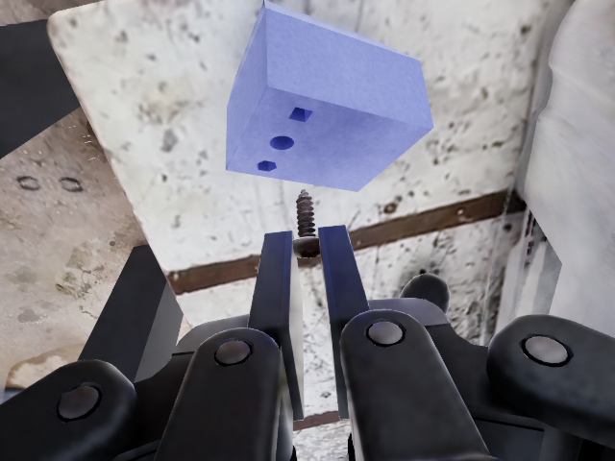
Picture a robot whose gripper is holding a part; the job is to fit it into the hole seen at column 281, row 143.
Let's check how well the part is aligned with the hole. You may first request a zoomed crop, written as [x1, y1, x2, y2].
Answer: [210, 70, 410, 270]
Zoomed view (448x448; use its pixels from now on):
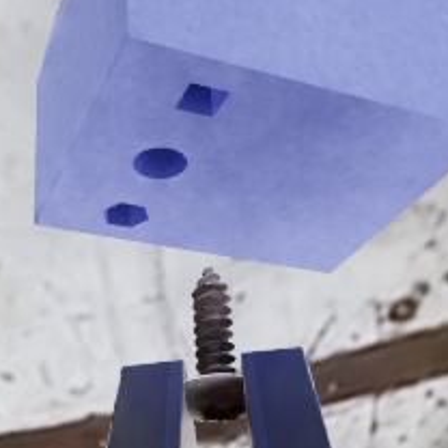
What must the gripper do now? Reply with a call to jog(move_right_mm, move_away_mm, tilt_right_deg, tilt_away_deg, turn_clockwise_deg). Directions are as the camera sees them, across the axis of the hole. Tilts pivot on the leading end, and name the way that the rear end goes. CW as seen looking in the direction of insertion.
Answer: jog(-4.9, 1.9, 0, 1, 0)
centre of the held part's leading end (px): x=208, y=269
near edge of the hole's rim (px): x=158, y=147
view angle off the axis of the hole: 56°
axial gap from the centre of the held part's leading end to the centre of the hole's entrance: 15.3 mm
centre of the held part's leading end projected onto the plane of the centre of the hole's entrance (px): x=201, y=152
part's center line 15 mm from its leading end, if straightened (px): x=216, y=398
